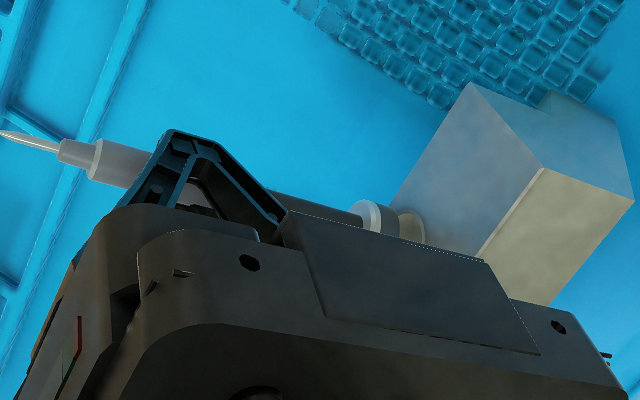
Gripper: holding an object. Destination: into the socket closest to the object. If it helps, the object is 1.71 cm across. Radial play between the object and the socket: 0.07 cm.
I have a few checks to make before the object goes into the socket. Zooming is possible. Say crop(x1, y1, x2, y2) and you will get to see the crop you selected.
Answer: crop(310, 160, 470, 320)
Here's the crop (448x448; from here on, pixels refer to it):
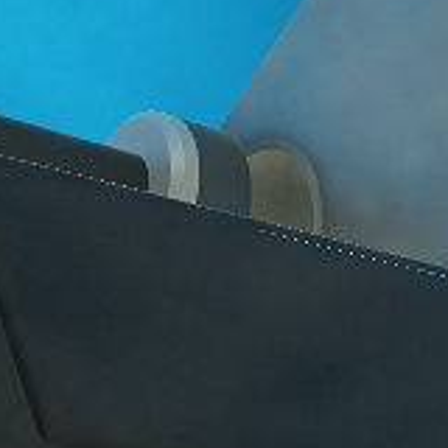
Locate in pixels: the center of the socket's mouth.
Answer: (251, 247)
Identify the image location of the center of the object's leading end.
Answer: (203, 218)
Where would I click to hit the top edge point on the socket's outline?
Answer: (276, 150)
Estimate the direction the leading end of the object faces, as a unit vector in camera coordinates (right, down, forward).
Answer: [0.86, 0.25, 0.45]
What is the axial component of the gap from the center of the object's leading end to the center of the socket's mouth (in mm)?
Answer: 1.4 mm
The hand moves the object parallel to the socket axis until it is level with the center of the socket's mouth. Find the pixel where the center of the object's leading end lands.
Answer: (215, 222)
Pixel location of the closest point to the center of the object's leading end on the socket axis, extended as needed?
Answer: (238, 243)
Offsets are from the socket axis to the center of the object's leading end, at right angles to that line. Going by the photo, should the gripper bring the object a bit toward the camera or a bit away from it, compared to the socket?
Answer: A bit toward the camera, 6.9 mm.
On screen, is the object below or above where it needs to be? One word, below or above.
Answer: above
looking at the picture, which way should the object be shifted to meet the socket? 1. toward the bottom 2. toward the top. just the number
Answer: 1
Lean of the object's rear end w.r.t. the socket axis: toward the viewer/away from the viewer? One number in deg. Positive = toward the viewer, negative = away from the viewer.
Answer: -1
